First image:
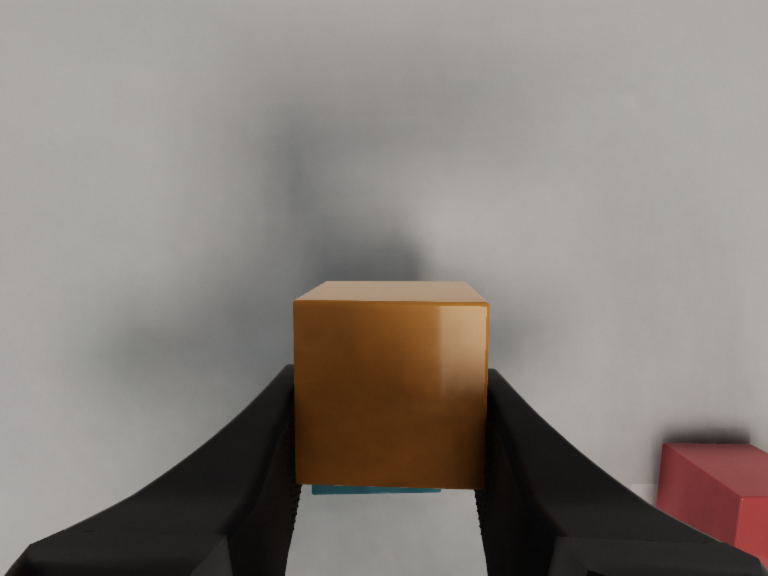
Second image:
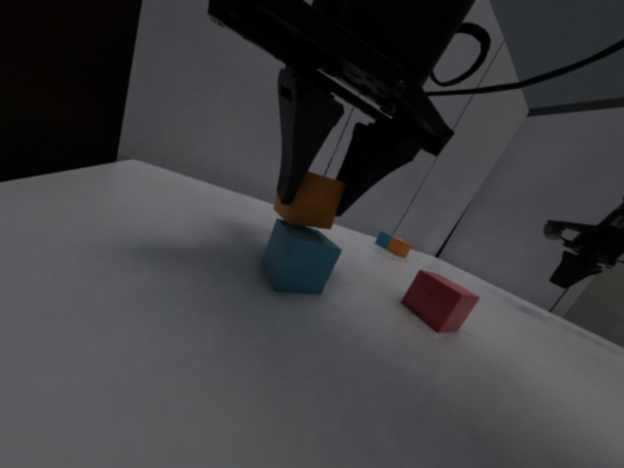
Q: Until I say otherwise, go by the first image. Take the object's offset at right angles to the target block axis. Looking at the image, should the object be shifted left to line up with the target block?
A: Yes
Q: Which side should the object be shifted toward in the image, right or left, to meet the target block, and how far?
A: Left, 10.8 mm
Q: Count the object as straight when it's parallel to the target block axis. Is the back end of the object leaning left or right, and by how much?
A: Left, 7°
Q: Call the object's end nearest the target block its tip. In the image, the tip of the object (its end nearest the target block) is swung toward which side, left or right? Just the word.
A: right
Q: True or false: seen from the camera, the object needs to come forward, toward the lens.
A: False
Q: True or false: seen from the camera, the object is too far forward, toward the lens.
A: True
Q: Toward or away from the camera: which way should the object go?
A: Away from the camera
